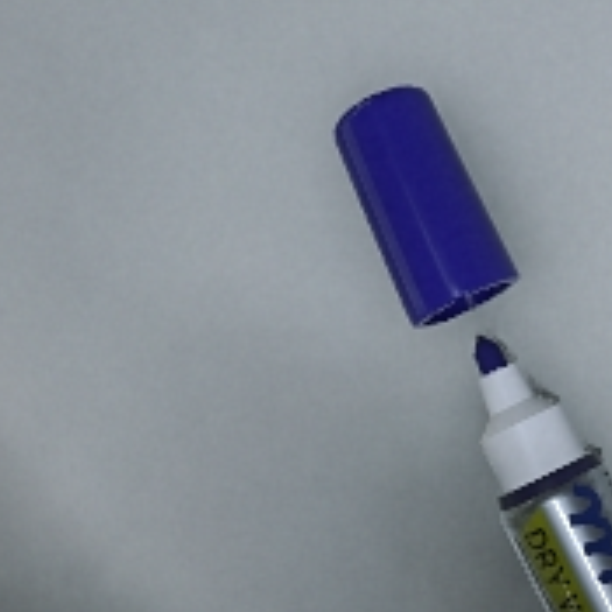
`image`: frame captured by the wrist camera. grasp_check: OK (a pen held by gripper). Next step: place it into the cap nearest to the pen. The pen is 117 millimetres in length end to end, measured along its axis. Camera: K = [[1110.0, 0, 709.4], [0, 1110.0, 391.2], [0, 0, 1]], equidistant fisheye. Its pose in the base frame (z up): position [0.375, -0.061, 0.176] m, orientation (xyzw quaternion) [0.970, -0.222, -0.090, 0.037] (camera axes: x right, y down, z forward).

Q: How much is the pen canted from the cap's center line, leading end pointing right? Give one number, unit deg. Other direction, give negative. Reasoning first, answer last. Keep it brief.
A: Leading end at (477, 333)
30 mm back along its center line: (559, 501)
If it were straight, that would be at (559, 501)
The difference has a component of 0.6 px left
At about 6.21 px/mm, that's 0.6 / 6.21 = 0.1 mm
Its rear end leans asin(0.1 / 30) = 0° that way
Answer: 0

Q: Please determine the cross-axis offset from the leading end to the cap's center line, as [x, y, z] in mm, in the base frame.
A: [1.1, 0.0, 1.3]

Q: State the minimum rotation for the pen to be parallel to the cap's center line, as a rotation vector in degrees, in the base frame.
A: [0, 0, 0]

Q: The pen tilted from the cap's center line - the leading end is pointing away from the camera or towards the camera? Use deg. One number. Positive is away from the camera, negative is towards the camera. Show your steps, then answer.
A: If it were straight, the pen would be seen about 84° from end-on
It's seen about 84° from end-on
Its rear end leans 84 - 84 = 0°
Answer: 0

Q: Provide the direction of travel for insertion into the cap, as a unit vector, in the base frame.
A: [0.00, 1.00, 0.00]

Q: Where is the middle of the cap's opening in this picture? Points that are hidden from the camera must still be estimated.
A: (467, 303)

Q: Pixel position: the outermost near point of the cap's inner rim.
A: (464, 297)

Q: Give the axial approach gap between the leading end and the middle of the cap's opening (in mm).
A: 4.8 mm

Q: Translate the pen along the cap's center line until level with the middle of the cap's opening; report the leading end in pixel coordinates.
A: (465, 306)
